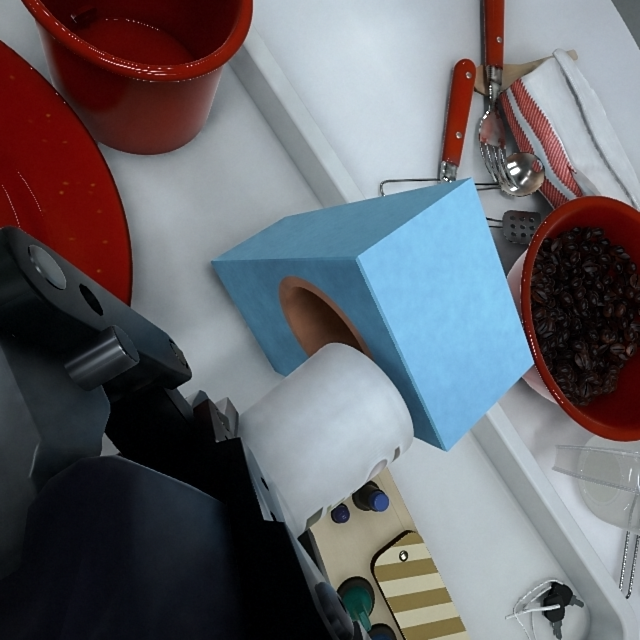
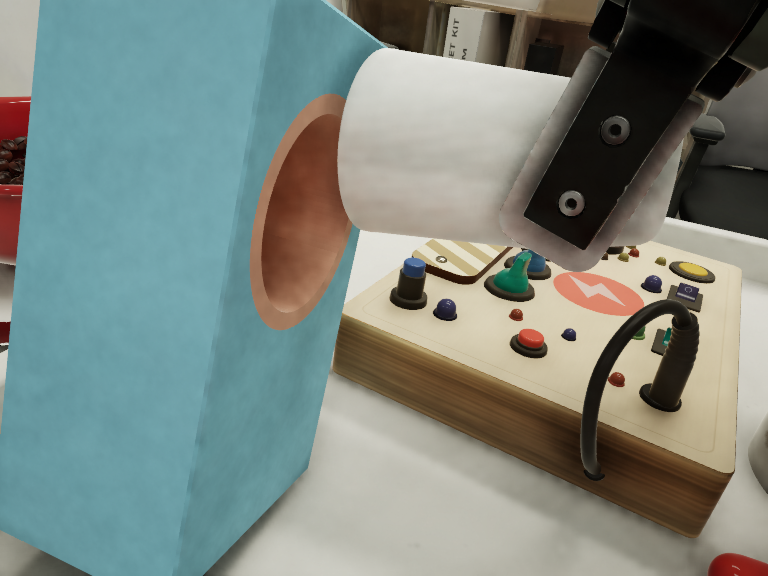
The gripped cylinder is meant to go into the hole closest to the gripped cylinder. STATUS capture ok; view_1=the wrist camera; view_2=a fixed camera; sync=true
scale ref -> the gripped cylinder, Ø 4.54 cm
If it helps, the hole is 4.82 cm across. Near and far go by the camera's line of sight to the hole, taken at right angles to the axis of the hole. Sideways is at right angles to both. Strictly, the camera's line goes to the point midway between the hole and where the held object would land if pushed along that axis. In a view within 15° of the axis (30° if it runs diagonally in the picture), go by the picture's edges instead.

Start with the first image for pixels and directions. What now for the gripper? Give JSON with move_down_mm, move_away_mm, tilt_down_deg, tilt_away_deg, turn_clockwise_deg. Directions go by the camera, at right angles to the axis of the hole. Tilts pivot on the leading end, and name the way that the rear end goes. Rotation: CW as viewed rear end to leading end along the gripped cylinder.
{"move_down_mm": -24.6, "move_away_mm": 9.3, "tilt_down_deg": 2, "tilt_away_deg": 7, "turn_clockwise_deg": 0}
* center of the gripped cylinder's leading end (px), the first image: (362, 398)
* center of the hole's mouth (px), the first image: (325, 340)
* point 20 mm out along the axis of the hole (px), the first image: (285, 371)
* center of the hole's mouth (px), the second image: (314, 216)
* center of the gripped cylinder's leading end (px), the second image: (378, 143)
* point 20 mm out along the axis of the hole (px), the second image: (391, 237)
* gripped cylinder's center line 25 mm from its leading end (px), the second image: (472, 155)
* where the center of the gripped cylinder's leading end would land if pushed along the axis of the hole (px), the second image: (356, 137)
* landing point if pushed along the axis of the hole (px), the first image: (375, 387)

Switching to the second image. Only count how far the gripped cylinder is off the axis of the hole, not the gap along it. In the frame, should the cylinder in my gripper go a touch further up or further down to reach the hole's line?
down

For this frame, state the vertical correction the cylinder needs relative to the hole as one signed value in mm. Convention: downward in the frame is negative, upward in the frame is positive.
-21.3 mm

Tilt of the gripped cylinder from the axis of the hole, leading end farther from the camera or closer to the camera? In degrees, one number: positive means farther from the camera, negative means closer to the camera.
+5
